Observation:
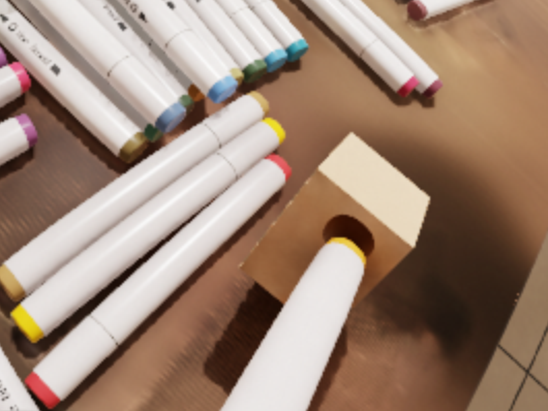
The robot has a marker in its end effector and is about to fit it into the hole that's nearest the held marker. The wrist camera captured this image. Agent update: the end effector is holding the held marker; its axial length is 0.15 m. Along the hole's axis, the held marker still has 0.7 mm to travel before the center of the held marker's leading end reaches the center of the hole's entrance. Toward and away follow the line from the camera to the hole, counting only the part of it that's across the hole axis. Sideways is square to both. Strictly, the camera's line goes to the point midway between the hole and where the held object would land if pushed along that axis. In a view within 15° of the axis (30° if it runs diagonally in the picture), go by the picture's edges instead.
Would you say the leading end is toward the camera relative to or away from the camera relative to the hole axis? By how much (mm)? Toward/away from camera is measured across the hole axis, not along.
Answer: 5.8 mm away
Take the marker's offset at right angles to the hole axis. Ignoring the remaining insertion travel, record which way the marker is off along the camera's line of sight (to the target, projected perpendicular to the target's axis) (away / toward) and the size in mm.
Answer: Away, 5.8 mm
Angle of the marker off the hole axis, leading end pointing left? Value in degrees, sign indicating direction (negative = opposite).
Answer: +1
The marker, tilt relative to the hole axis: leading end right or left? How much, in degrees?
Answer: 1 degree left
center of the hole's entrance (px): (348, 238)
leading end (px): (344, 256)
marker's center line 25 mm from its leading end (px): (323, 296)
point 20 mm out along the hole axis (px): (331, 268)
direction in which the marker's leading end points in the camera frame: [0.21, -0.35, 0.91]
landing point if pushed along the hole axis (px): (344, 255)
